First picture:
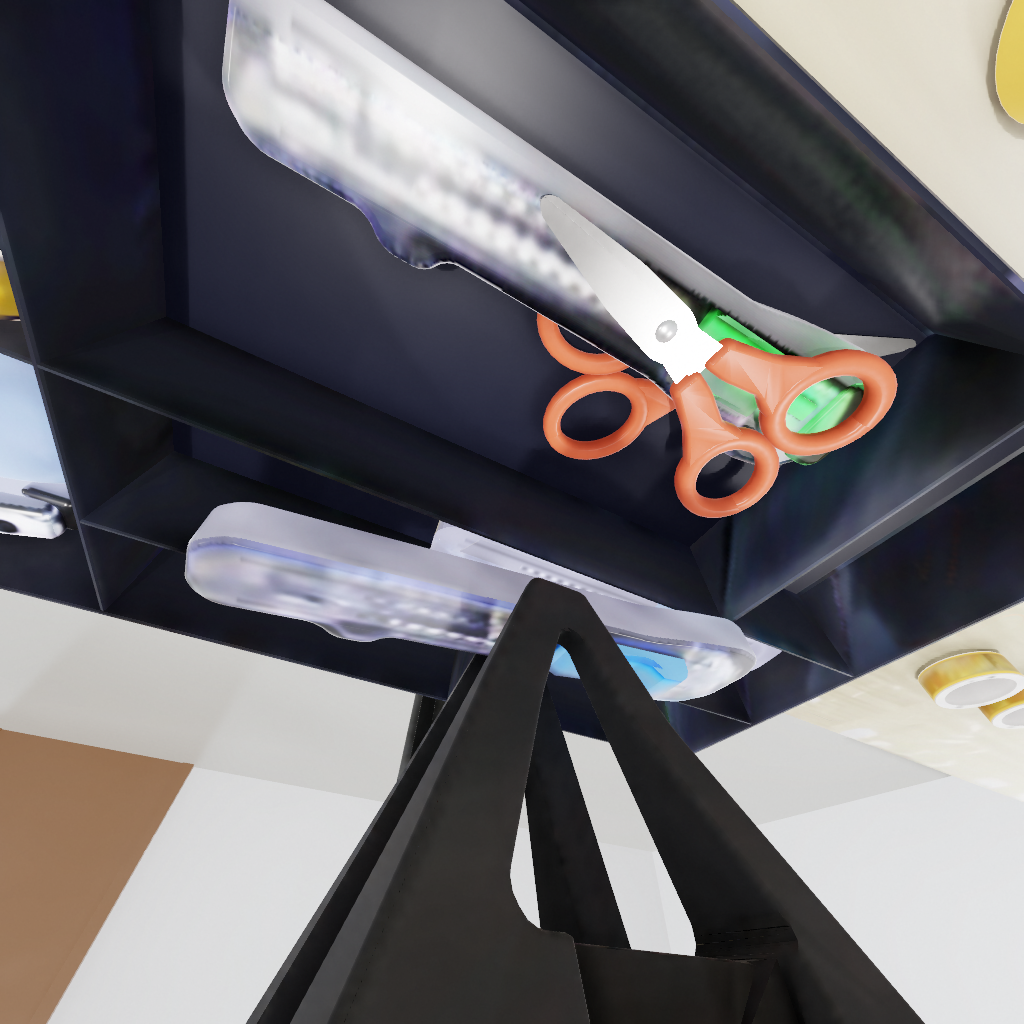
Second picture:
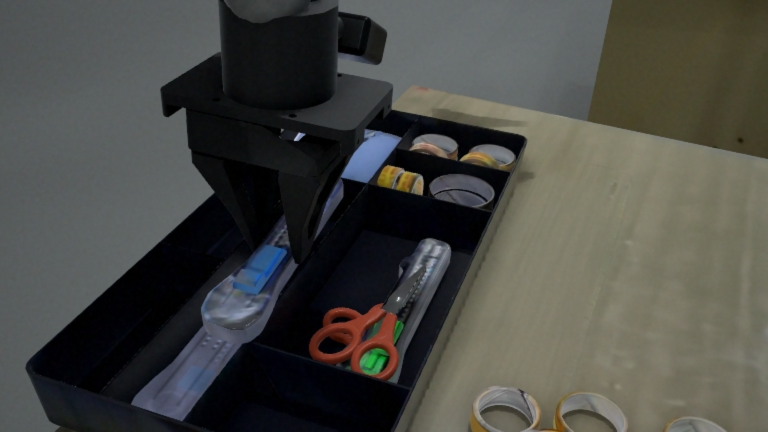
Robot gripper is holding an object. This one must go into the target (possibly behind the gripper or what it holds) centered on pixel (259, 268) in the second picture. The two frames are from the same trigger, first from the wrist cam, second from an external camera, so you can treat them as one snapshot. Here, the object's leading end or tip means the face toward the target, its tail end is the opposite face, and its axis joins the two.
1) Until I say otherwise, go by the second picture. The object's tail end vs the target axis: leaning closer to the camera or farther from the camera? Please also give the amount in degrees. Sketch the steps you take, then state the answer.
Leading end at (278, 252)
10 mm back along its center line: (277, 239)
If it were straight, that would be at (278, 238)
The difference has a component of 0.9 px closer to the camera
At about 0.99 px/mm, that's 0.9 / 0.99 = 0.9 mm
Its tail end leans asin(0.9 / 10) = 5° that way, so its leading end points farther from the camera
So: closer, 5°

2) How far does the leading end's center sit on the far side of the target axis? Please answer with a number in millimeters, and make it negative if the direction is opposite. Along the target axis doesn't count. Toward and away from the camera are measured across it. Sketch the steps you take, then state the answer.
The second picture: leading end at (278, 252), target at (259, 268)
The first picture: leading end at (517, 612), target at (526, 610)
Let g be the gap along the axis, d the offset away from the second picture's camera, and s the offset to the right in the second picture
s ≈ 11.2 mm
In the second picture it looks 8.7 mm out along the axis: 0.8 g + 0.59 d - 0.01 s = 8.7
In the first picture it looks -2.5 mm across the axis (right is positive): -1.0 d = -2.5
Solving: g = 9.2 mm, d = 2.5 mm
So: 2.5

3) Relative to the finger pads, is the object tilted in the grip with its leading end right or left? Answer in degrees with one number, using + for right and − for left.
0

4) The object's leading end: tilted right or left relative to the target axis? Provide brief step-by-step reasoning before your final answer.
Leading end at (278, 252)
10 mm back along its center line: (277, 239)
If it were straight, that would be at (278, 238)
The difference has a component of 0.6 px left
At about 1.77 px/mm, that's 0.6 / 1.77 = 0.3 mm
Its tail end leans asin(0.3 / 10) = 2° that way, so its leading end points right
So: right

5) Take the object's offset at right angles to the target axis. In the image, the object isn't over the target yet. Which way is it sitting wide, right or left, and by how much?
Right, 11.2 mm

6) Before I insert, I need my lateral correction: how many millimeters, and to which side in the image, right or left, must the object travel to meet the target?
11.2 mm, left
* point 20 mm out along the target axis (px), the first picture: (527, 673)
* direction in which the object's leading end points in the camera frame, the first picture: [-0.07, -0.66, 0.75]
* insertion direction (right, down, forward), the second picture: [-0.05, 0.84, 0.54]
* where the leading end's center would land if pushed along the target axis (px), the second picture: (278, 265)
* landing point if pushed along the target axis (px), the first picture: (517, 586)
